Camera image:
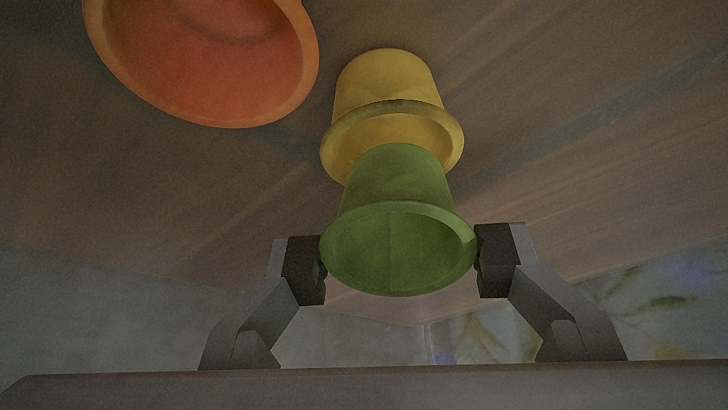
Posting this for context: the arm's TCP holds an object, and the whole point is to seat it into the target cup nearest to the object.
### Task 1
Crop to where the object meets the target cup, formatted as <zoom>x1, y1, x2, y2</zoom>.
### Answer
<zoom>260, 40, 490, 270</zoom>
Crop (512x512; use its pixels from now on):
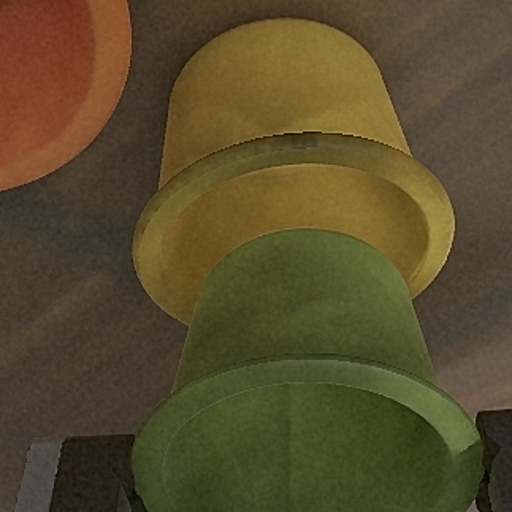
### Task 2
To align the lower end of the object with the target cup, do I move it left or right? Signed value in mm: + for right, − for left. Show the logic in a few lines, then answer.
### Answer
Leading end at x=302, y=309, target cup at x=293, y=261
Gap along the axis ≈ 7.9 mm
Pushed straight in, it lands at x=297, y=273
Its miss has a component of 3.0 px right
Scale that way ≈ 5.69 px/mm
Offset = 3.0 / 5.69 = 0.5 mm
Answer: -0.5
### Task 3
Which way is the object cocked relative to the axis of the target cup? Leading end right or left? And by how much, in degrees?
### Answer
Right, 4°
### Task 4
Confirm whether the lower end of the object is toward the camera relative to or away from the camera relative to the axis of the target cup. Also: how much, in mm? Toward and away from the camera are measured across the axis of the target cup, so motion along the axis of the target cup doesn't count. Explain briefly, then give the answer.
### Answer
Leading end at x=302, y=309, target cup at x=293, y=261
Gap along the axis ≈ 7.9 mm
Pushed straight in, it lands at x=297, y=273
Its miss has a component of 12.4 px away from the camera
Scale that way ≈ 3.43 px/mm
Offset = 12.4 / 3.43 = 3.6 mm
Answer: Away, 3.6 mm
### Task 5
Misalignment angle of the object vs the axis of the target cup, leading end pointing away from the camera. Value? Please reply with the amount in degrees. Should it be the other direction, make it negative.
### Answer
14
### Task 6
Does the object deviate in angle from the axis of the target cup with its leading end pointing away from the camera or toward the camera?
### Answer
Away
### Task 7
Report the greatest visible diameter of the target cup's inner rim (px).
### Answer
270 px
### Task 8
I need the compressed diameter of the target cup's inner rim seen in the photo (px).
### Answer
166 px
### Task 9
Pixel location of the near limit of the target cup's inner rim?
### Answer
x=282, y=167
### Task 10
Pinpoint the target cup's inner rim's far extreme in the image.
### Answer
x=301, y=333
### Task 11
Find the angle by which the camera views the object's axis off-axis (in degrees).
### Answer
42°
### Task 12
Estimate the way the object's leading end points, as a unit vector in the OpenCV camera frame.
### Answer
[0.04, -0.71, 0.70]
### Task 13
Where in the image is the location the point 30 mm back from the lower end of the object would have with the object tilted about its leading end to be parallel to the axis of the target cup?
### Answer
x=320, y=468
